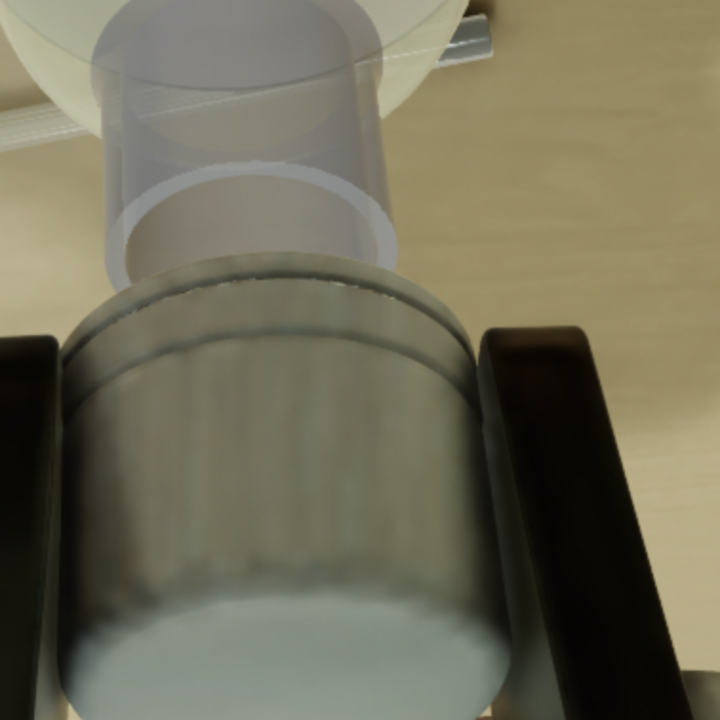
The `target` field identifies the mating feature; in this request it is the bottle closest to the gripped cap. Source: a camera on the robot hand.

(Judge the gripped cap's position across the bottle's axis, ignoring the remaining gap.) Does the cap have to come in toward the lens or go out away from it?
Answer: out
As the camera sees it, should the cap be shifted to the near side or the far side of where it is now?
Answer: the far side
